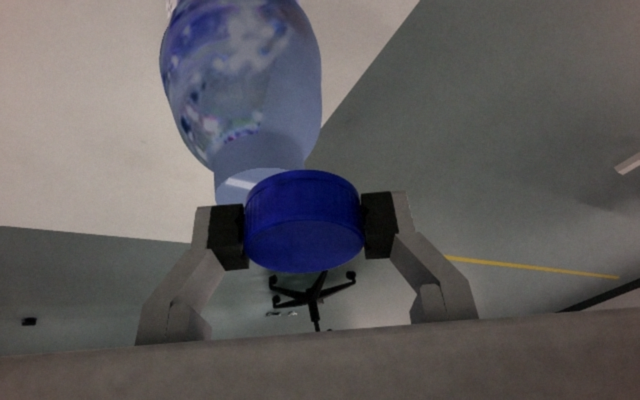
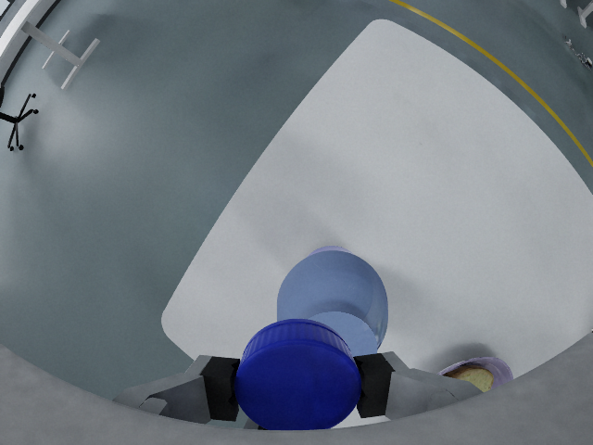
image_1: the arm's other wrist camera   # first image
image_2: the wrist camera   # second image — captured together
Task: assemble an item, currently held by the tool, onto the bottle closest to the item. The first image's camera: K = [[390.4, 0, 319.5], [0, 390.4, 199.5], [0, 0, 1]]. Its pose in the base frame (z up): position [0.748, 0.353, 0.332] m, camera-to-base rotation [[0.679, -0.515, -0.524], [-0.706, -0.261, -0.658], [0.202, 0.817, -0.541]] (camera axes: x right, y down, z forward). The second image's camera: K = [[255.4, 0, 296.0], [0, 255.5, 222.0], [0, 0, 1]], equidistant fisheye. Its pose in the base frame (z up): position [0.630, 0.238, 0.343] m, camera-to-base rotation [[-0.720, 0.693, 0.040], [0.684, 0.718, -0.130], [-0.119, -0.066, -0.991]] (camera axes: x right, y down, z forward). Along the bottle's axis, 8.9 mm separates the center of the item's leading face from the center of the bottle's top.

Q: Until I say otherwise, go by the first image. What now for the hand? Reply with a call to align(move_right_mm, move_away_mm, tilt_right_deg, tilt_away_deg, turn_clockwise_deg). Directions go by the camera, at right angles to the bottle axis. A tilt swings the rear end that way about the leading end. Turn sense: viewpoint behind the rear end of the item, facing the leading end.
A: align(-13.5, 3.2, 8, 1, 0)
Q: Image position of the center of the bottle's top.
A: x=263, y=196
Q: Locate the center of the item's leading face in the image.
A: x=303, y=204
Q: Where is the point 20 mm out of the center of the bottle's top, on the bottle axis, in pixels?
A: x=270, y=243
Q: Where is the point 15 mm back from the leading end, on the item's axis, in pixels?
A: x=305, y=242
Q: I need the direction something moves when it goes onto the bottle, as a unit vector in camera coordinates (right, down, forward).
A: [-0.20, -0.82, 0.54]
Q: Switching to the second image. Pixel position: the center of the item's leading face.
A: x=297, y=367
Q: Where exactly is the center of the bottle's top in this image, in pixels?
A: x=334, y=352
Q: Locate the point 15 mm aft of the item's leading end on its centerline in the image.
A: x=297, y=390
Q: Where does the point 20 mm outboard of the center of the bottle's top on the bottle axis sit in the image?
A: x=335, y=377
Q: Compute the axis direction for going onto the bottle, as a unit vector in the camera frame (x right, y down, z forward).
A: [0.12, 0.07, 0.99]
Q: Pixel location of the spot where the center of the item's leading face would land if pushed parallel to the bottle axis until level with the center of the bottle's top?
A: x=299, y=357
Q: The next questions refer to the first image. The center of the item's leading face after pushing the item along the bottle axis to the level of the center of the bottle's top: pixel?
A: x=298, y=185
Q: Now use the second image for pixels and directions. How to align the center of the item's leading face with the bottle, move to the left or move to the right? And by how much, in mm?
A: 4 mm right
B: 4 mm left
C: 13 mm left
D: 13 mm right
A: D
